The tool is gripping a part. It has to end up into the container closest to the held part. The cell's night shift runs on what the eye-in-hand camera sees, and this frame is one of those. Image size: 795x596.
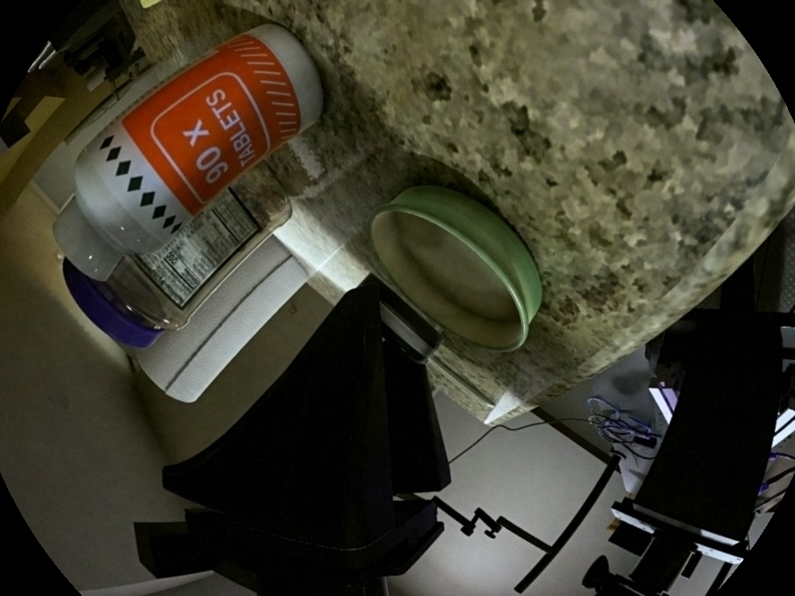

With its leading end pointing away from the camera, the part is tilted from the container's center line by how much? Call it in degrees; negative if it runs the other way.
-16
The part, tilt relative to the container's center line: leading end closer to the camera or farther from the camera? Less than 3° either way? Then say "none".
closer
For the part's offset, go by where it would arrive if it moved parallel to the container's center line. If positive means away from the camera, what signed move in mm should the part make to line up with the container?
-12.6 mm
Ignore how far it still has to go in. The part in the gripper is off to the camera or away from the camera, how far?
Away from the camera, 12.6 mm.
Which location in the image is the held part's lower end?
[408, 305]
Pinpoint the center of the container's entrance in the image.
[438, 288]
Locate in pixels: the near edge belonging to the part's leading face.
[408, 303]
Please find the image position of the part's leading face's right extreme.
[445, 338]
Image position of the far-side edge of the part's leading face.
[408, 306]
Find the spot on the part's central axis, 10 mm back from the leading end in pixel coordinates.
[391, 324]
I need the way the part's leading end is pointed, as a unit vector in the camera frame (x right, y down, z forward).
[0.67, -0.74, 0.01]
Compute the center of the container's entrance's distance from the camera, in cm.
11.1 cm
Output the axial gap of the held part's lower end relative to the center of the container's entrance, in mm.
8.9 mm
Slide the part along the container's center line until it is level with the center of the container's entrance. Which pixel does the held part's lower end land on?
[422, 290]
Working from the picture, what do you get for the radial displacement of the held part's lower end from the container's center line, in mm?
13.3 mm
